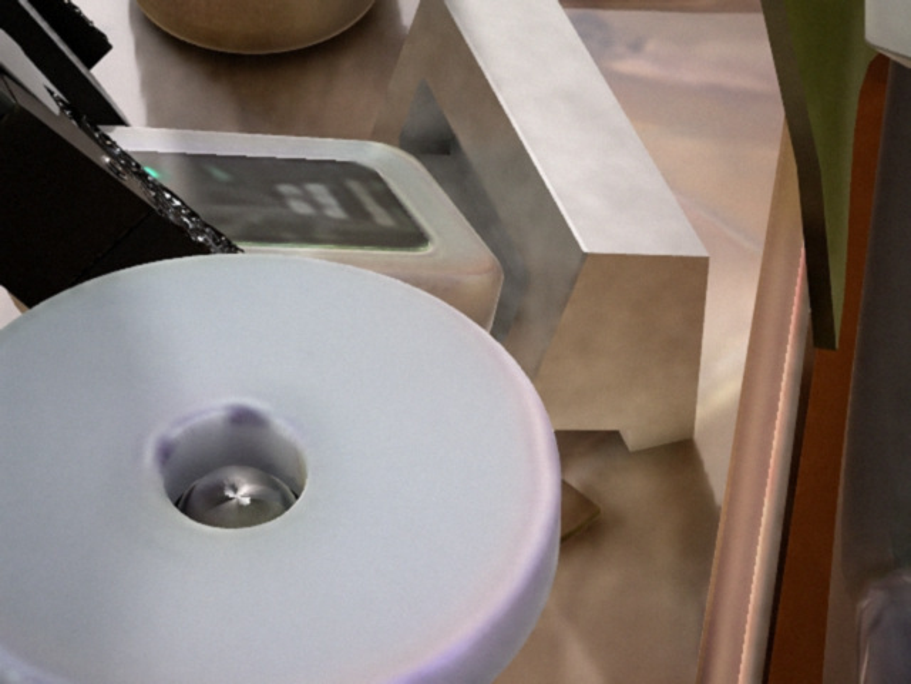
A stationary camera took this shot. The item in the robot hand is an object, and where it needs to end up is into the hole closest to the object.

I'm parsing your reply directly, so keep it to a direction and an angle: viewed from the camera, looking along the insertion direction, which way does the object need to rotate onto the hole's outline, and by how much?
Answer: clockwise 11°
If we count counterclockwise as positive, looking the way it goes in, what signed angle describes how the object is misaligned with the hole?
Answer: 11°
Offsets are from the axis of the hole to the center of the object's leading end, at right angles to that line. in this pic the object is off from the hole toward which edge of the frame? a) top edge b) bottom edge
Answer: b
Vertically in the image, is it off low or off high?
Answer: Low
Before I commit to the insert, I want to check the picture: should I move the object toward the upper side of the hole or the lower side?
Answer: Move it toward the upper side in the picture.
